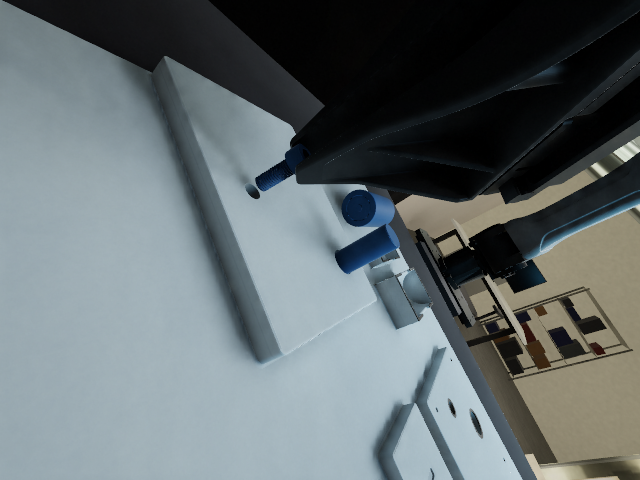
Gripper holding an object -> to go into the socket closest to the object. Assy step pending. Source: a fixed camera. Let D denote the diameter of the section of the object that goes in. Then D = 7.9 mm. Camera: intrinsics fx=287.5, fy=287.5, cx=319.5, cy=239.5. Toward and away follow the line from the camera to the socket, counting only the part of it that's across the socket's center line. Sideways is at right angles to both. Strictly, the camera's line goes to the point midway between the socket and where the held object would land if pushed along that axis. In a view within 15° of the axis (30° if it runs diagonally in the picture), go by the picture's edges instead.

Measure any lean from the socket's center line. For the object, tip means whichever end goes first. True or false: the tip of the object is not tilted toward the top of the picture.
False
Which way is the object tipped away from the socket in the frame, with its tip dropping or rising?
rising
